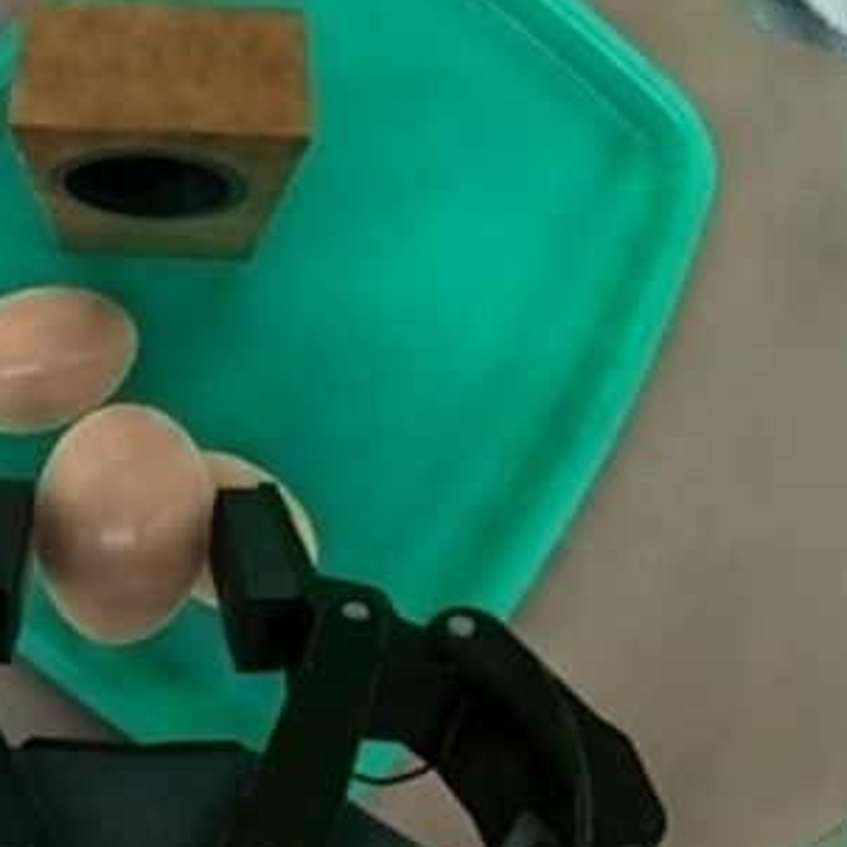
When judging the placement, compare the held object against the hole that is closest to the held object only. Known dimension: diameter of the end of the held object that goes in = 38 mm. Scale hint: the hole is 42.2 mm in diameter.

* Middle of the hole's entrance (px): (147, 189)
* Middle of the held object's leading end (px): (132, 404)
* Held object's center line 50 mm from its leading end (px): (116, 603)
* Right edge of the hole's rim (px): (230, 193)
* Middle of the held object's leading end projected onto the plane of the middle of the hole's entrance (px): (143, 193)
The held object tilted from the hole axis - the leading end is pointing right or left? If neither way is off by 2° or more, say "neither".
neither
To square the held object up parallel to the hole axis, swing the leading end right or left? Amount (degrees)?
Left, 1°
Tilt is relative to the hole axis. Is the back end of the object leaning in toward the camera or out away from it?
away
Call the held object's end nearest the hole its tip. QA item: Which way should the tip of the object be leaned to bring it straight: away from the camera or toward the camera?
The tip should be leaned 6° away from the camera.
